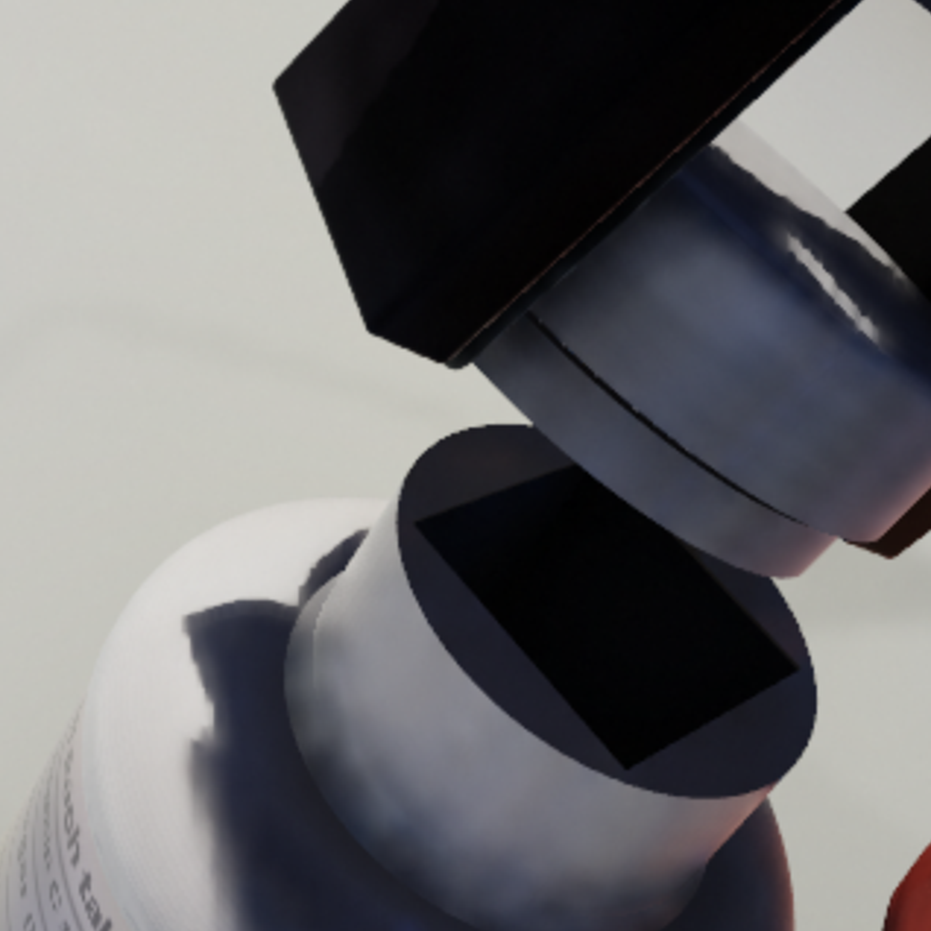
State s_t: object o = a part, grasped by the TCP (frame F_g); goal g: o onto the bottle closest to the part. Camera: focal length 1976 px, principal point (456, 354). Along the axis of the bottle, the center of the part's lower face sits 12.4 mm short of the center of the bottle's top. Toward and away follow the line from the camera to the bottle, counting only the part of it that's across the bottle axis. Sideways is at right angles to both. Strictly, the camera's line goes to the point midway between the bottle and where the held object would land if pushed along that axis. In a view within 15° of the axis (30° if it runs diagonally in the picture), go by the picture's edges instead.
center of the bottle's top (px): (612, 597)
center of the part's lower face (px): (599, 370)
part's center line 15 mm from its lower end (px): (757, 197)
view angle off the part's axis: 75°
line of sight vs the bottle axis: 54°
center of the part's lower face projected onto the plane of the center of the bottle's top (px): (510, 499)
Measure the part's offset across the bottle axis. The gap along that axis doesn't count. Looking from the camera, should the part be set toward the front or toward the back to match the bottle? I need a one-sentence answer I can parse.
It should be set toward the front.
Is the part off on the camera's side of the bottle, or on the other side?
the other side
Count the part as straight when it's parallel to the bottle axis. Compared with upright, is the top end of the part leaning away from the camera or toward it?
away
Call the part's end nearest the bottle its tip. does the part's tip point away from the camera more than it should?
no
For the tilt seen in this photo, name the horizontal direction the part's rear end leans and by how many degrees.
Right, 7°
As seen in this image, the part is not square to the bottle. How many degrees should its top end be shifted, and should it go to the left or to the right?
7 degrees, to the left
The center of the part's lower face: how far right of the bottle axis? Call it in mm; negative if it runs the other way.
-9.3
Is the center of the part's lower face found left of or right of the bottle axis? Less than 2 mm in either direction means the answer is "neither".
left
